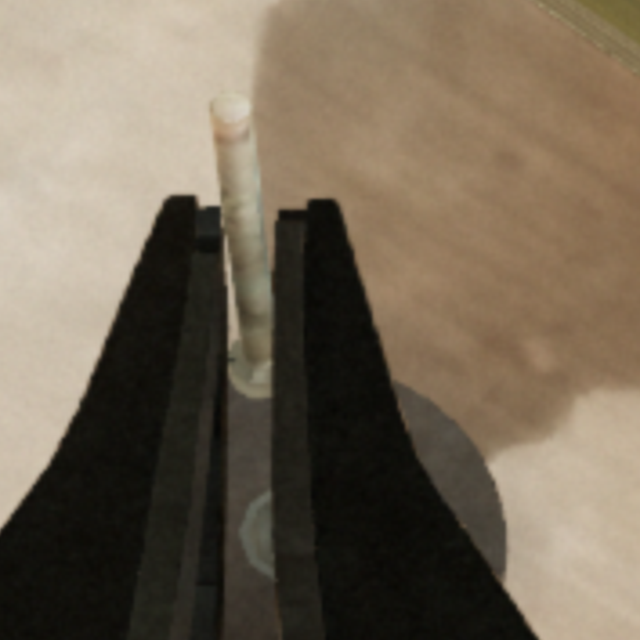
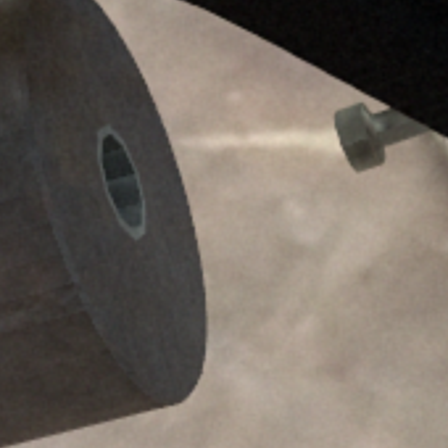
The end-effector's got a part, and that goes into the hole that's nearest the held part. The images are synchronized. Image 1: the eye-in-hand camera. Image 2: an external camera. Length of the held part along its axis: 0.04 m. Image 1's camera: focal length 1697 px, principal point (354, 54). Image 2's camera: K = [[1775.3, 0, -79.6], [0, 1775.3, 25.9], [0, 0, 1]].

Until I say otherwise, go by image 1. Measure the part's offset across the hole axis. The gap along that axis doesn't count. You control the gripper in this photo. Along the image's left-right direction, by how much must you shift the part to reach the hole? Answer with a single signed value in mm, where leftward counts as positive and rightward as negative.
-2.5 mm
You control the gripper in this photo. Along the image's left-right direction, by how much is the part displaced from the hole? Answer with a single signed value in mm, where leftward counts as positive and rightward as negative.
+2.5 mm
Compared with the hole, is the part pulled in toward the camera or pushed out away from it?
Pushed out
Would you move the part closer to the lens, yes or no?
Yes
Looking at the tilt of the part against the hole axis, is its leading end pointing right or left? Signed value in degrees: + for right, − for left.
1
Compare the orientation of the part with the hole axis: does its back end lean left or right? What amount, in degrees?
1° left
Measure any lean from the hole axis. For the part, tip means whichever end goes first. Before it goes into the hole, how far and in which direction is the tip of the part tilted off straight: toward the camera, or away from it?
2° away from the camera
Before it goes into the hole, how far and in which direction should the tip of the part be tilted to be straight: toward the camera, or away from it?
2° toward the camera
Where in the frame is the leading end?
(262, 372)
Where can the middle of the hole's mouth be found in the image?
(297, 532)
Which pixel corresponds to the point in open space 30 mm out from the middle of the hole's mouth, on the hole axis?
(288, 369)
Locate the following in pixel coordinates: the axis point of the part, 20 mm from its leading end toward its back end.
(247, 252)
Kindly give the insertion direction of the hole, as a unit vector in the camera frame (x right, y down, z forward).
[0.00, 0.70, 0.71]
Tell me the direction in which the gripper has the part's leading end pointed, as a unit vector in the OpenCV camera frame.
[0.03, 0.67, 0.74]
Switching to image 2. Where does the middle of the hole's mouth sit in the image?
(122, 181)
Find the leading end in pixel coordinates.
(345, 142)
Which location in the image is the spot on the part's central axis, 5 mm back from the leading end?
(394, 125)
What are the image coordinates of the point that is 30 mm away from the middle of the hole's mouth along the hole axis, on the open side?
(419, 91)
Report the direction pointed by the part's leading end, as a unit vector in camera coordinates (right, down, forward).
[-0.86, 0.35, 0.37]
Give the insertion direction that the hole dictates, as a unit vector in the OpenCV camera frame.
[-0.88, 0.31, 0.37]
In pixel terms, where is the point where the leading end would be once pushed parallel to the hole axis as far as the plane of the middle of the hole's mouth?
(146, 201)
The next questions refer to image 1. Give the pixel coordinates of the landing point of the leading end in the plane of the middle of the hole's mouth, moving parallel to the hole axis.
(270, 483)
